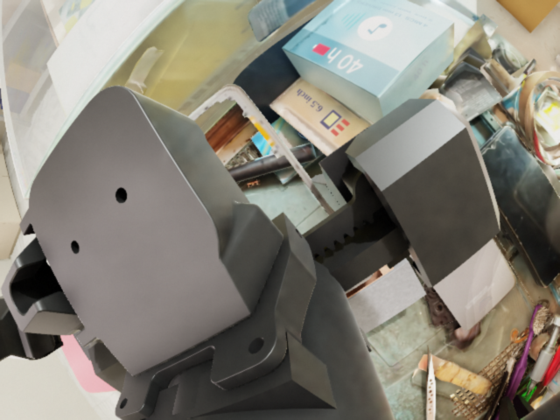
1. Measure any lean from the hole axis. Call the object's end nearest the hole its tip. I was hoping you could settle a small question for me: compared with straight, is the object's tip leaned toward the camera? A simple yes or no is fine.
No
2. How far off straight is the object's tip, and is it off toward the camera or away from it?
3°, away from the camera
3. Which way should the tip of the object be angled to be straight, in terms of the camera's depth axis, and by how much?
Toward the camera, 3°
